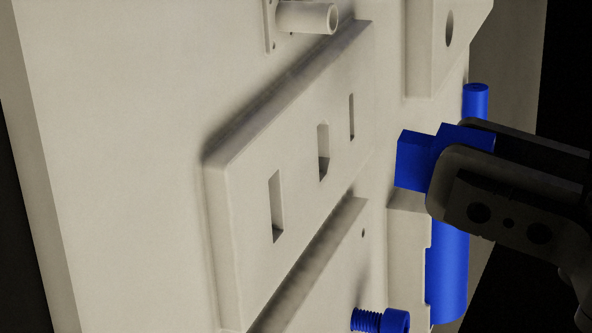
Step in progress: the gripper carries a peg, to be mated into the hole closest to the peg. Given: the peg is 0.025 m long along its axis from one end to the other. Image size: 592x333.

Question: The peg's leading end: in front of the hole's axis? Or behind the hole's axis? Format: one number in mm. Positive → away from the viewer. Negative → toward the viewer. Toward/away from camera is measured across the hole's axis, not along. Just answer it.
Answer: -5.0
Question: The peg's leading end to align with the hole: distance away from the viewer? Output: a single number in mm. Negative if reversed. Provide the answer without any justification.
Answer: 5.0
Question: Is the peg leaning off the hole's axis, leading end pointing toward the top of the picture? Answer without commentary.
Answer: Yes
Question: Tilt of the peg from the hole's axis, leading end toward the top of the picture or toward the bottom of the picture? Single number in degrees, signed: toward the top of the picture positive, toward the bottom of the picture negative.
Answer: 6
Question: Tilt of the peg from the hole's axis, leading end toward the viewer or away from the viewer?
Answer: Toward
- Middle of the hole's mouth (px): (324, 148)
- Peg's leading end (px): (399, 155)
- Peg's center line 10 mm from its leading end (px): (433, 163)
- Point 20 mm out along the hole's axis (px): (387, 155)
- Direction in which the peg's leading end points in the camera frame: [-0.93, -0.22, 0.30]
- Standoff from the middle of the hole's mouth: 24.9 mm
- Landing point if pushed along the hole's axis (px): (319, 146)
